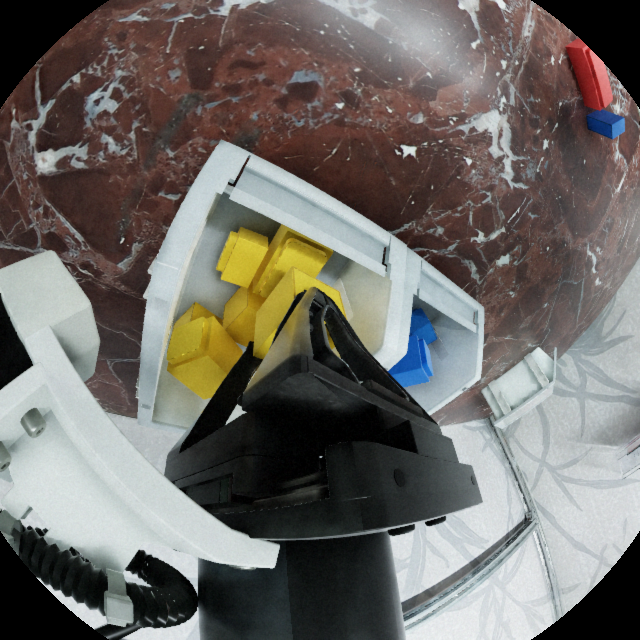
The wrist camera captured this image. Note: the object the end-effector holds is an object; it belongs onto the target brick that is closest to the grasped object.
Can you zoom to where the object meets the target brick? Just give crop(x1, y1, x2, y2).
crop(240, 220, 370, 350)
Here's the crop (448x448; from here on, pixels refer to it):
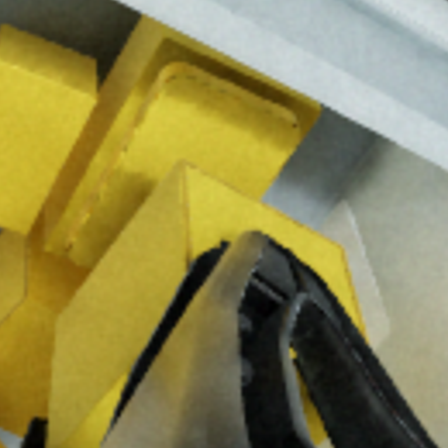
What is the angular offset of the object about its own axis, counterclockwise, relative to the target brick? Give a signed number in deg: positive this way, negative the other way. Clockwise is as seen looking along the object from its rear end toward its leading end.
-5
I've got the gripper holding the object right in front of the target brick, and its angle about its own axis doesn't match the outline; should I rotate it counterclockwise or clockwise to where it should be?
Rotate it 5° counterclockwise.
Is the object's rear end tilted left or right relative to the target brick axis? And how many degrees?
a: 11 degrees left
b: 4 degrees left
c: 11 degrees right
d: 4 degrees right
b
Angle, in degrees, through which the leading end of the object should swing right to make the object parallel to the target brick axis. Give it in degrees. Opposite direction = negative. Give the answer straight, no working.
-4
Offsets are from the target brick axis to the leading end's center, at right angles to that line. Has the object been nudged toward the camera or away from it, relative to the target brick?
Away from it
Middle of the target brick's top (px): [180, 196]
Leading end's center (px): [196, 283]
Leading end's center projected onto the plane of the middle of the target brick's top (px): [184, 222]
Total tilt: 4 degrees
